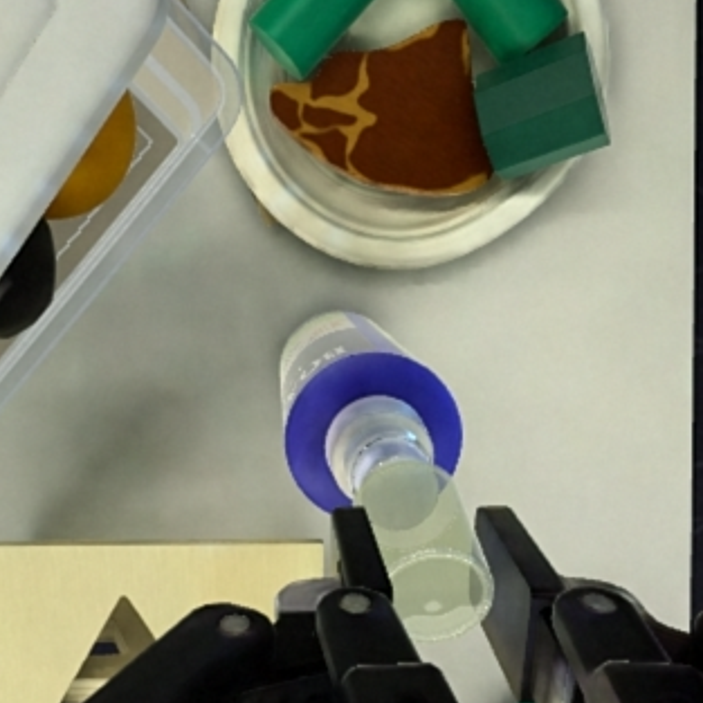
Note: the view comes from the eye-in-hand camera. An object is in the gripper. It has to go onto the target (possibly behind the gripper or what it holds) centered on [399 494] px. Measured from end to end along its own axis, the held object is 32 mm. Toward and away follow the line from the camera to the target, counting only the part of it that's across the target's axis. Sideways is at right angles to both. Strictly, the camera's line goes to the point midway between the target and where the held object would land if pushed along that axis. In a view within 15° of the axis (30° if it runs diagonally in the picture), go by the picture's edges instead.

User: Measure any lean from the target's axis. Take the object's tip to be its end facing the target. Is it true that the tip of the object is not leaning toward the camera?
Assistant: No

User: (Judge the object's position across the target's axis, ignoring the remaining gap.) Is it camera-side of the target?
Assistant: No.

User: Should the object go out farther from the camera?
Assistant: No

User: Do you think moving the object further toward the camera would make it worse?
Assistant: No
